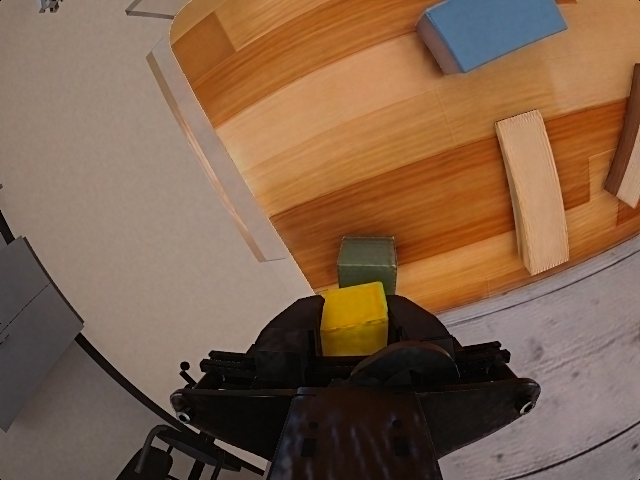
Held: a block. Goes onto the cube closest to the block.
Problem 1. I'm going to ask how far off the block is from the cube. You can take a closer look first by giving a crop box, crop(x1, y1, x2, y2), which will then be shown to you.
crop(260, 210, 450, 400)
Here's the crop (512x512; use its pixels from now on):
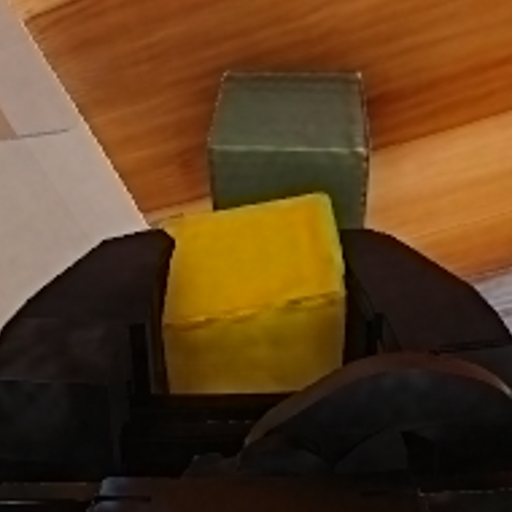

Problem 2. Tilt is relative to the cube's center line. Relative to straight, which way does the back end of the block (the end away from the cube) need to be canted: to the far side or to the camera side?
Far side

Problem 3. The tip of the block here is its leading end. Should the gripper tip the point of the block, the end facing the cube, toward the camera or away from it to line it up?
Toward the camera

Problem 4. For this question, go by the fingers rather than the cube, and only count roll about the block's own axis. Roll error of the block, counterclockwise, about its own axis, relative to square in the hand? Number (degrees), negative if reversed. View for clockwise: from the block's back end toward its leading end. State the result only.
9

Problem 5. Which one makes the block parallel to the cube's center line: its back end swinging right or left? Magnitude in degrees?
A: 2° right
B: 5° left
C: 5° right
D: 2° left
B

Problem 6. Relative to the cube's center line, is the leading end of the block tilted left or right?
left

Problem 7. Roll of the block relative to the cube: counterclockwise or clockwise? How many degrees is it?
counterclockwise, 9°

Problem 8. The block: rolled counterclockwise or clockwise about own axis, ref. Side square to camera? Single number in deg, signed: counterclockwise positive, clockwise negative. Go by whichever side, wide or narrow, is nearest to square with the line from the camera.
8

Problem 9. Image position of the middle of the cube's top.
(288, 211)

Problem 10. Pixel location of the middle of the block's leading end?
(257, 271)

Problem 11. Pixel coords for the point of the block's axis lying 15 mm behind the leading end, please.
(260, 326)

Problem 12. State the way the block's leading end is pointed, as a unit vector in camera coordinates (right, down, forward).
[0.08, -0.37, 0.93]

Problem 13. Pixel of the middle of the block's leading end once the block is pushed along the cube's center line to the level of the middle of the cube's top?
(263, 213)

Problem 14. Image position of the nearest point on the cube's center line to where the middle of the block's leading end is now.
(284, 270)

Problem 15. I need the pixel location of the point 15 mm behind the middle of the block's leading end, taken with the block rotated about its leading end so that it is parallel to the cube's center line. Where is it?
(250, 336)
